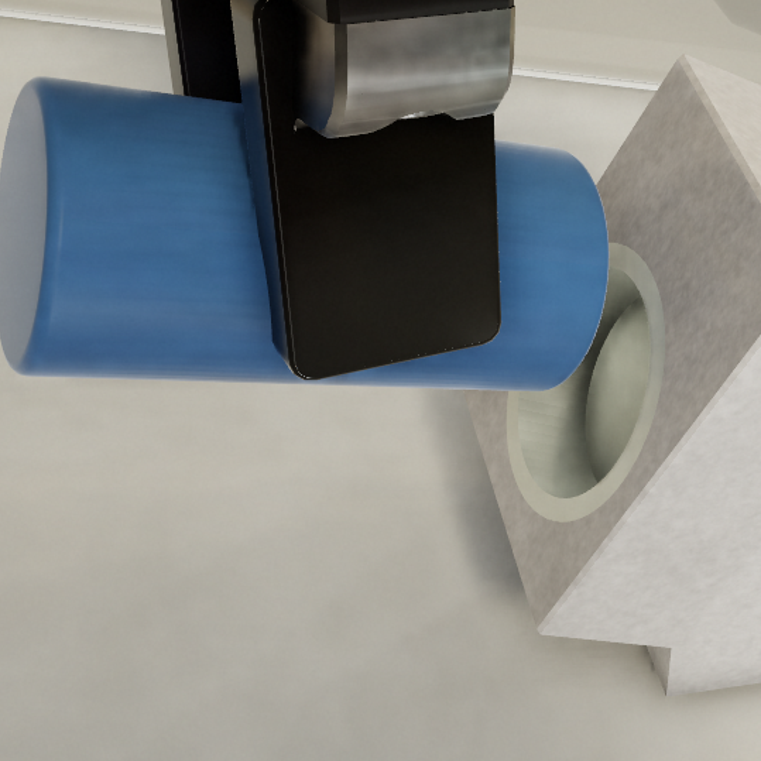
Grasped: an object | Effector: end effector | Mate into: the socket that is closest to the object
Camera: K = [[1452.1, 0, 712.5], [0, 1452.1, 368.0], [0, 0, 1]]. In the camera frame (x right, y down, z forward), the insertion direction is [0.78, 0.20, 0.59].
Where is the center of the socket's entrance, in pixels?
(580, 380)
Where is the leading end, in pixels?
(550, 270)
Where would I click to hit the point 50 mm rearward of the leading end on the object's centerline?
(103, 233)
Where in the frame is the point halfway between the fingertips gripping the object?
(340, 283)
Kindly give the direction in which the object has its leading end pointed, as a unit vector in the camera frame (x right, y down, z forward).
[0.82, 0.04, 0.58]
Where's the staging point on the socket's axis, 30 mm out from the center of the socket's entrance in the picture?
(355, 329)
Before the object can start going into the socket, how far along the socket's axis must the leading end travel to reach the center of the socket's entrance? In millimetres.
9.4 mm
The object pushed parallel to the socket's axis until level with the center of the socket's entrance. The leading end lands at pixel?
(615, 288)
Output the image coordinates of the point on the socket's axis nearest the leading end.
(514, 365)
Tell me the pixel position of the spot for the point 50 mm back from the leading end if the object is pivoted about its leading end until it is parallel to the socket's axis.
(118, 150)
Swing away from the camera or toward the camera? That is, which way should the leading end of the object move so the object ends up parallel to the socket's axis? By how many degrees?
Away, 1 degree
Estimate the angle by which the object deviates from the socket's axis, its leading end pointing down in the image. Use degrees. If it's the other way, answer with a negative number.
-9
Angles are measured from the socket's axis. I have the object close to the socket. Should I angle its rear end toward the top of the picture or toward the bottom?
Top
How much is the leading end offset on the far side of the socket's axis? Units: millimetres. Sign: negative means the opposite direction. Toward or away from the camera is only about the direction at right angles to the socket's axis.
-2.7
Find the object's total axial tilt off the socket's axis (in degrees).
9 degrees
